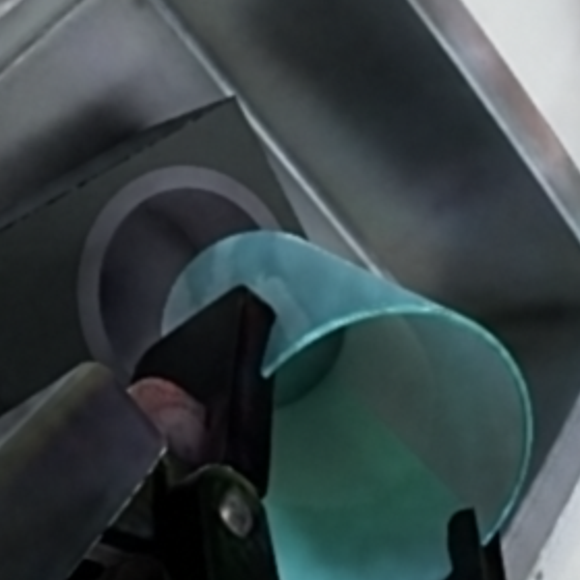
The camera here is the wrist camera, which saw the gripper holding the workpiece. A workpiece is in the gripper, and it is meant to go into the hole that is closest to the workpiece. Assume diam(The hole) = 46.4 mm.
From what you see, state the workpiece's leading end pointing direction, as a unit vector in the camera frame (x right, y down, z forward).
[-0.24, -0.04, 0.97]
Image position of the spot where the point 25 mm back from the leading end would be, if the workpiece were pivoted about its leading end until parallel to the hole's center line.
(337, 320)
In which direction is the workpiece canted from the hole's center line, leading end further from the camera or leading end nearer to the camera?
Further
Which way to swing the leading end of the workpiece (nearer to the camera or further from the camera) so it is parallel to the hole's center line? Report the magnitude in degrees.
19 degrees nearer
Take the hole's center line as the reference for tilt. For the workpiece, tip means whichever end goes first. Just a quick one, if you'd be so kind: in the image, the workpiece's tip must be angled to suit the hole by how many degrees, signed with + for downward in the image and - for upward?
+18°
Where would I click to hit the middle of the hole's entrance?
(195, 295)
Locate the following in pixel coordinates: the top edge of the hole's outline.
(190, 187)
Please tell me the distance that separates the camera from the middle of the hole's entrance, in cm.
21.0 cm
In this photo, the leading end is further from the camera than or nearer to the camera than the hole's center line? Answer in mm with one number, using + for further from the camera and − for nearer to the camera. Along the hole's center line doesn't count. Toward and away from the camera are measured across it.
2.2
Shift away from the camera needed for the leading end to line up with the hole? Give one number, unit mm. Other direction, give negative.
-2.2
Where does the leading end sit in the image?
(256, 324)
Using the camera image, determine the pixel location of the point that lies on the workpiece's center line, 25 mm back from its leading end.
(295, 368)
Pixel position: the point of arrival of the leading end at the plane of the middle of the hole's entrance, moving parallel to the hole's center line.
(206, 325)
